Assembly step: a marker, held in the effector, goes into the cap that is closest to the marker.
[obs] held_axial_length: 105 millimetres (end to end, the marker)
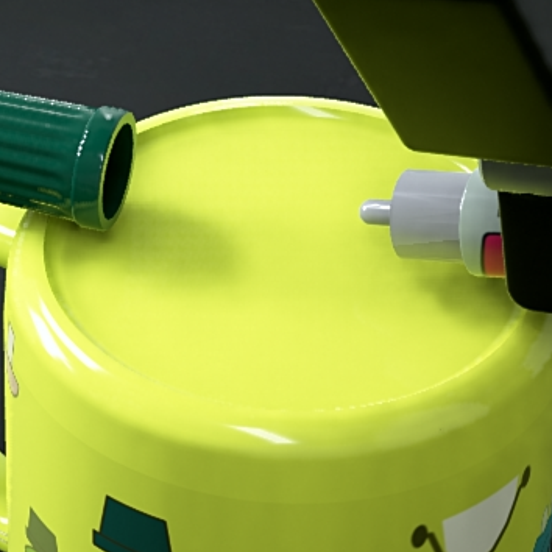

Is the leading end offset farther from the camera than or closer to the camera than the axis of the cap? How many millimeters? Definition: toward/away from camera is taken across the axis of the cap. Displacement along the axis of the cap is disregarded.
4 mm farther
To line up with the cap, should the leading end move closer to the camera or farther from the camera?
closer
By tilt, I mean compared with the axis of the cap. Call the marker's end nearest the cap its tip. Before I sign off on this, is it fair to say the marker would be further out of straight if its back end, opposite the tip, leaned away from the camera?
No
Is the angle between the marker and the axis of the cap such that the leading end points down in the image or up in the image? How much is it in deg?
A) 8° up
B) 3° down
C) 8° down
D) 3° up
C
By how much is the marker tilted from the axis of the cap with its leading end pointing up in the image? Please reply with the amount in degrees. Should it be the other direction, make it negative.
-8
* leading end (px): [359, 211]
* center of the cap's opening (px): [117, 171]
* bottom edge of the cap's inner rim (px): [107, 220]
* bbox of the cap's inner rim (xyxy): [102, 123, 133, 219]
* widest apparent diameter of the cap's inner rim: 98 px
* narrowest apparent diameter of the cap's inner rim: 25 px
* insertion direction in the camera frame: [-0.94, -0.20, 0.26]
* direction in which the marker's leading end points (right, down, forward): [-0.89, -0.06, 0.45]
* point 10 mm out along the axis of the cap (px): [181, 184]
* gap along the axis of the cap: 37 mm
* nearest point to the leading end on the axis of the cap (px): [352, 220]
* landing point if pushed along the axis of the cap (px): [126, 163]
